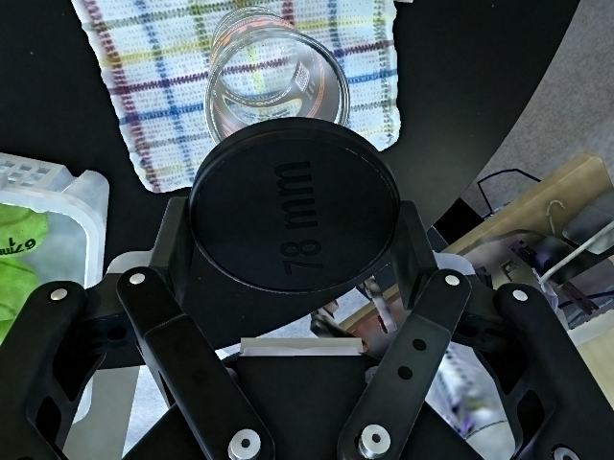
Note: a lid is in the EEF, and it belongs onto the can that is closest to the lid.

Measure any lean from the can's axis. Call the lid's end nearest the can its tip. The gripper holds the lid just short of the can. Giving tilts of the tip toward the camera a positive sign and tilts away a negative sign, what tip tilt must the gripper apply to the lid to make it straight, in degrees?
-7.1°
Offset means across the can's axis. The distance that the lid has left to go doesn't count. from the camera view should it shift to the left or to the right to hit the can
to the right
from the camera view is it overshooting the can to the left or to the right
to the left
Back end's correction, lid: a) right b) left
a
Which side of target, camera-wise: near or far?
Far.
